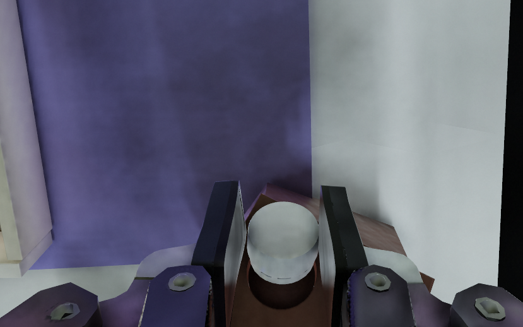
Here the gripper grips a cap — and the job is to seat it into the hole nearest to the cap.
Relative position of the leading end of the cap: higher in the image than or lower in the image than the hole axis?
Higher

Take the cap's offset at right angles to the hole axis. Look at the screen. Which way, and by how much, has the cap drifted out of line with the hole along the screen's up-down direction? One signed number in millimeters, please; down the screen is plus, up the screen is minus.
-3.7 mm

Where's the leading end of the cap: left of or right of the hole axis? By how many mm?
0.1 mm right

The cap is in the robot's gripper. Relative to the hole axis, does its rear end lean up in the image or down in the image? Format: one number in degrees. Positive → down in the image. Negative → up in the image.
-22

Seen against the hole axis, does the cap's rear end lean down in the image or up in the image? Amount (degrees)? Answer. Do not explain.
22° up

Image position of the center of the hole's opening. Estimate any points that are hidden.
[281, 271]

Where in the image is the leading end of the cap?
[282, 254]

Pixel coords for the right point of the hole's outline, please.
[316, 271]

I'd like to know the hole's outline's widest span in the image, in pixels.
73

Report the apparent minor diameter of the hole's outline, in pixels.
70

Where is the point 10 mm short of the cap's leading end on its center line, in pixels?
[283, 235]

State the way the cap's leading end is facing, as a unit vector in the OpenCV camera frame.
[-0.07, 0.77, 0.64]

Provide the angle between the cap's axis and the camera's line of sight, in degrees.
34

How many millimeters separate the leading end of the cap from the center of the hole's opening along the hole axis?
Hard to tell when looking along the axis: probably 0 to 16 mm. A side view would settle it.

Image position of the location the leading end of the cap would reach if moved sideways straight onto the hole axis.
[281, 266]

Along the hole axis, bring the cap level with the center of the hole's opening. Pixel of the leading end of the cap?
[282, 260]

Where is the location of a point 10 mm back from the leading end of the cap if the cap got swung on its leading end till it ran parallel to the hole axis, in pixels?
[282, 247]
